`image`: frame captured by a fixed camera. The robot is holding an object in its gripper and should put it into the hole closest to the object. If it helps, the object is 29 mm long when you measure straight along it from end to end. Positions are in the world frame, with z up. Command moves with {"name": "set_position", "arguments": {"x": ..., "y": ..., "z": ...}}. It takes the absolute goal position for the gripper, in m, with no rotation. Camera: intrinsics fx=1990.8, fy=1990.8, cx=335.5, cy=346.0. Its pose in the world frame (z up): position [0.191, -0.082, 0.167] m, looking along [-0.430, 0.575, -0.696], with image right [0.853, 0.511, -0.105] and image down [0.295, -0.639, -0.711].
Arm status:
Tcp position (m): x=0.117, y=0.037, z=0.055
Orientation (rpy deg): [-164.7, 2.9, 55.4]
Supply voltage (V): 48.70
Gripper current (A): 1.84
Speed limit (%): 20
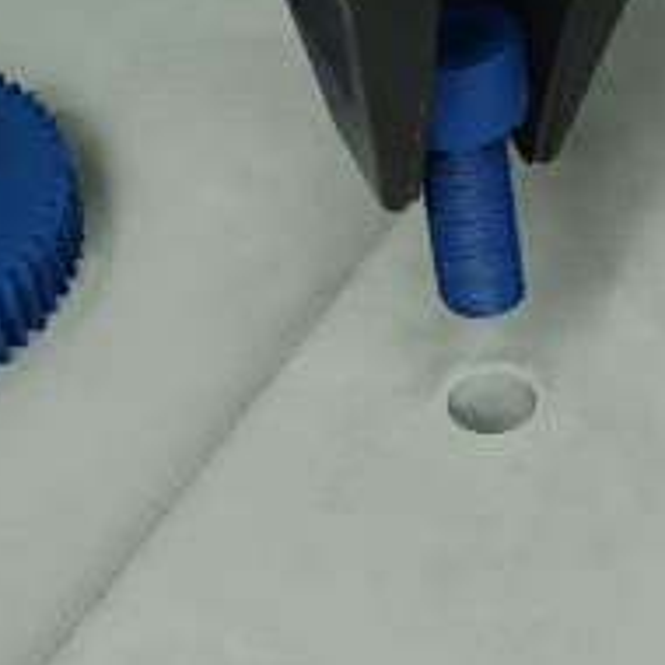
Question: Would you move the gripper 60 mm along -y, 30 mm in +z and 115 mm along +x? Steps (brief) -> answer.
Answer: Now at x=0.117, y=0.037, z=0.055
Move by x=0.115, y=-0.060, z=0.030
x: 0.117 + 0.115 = 0.232
y: 0.037 - 0.060 = -0.023
z: 0.055 + 0.030 = 0.085
So: {"name": "set_position", "arguments": {"x": 0.232, "y": -0.023, "z": 0.085}}
